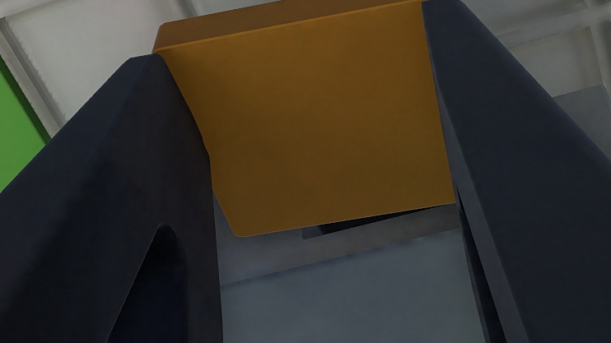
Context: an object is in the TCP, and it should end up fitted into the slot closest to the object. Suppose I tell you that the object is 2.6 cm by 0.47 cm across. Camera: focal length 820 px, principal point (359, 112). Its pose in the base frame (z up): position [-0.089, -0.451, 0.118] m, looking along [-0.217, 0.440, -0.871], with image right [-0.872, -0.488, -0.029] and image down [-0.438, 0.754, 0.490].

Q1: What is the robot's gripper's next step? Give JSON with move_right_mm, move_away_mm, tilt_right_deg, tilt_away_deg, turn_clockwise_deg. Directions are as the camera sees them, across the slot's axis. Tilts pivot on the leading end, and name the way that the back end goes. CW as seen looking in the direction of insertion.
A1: {"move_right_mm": 7.3, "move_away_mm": 2.4, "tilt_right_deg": -7, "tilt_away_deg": 1, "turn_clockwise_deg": 0}
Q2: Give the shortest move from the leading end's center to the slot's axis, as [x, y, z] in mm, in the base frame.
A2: [-3.6, -5.4, -4.1]
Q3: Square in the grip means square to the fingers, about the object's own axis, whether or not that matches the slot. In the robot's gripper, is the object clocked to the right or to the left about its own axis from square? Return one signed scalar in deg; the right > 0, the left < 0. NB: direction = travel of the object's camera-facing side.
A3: -1
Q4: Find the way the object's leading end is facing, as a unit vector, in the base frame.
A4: [-0.64, 0.74, -0.20]
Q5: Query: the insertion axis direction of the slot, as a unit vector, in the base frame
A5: [-0.73, 0.65, -0.22]
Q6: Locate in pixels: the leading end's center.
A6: (350, 205)
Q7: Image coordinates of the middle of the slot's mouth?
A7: (415, 189)
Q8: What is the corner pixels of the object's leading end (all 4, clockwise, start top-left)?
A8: (238, 208), (465, 170), (471, 201), (234, 239)
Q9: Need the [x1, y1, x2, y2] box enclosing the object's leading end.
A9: [234, 170, 471, 239]
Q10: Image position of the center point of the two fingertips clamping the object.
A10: (306, 78)
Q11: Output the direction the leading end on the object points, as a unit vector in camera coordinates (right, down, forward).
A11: [0.20, 0.74, 0.64]
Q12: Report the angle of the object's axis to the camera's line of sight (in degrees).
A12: 44 degrees
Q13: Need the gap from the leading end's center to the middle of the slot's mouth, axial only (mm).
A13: 4.7 mm
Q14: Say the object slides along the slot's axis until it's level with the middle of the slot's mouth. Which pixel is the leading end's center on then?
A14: (364, 231)
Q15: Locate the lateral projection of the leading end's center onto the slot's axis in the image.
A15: (403, 162)
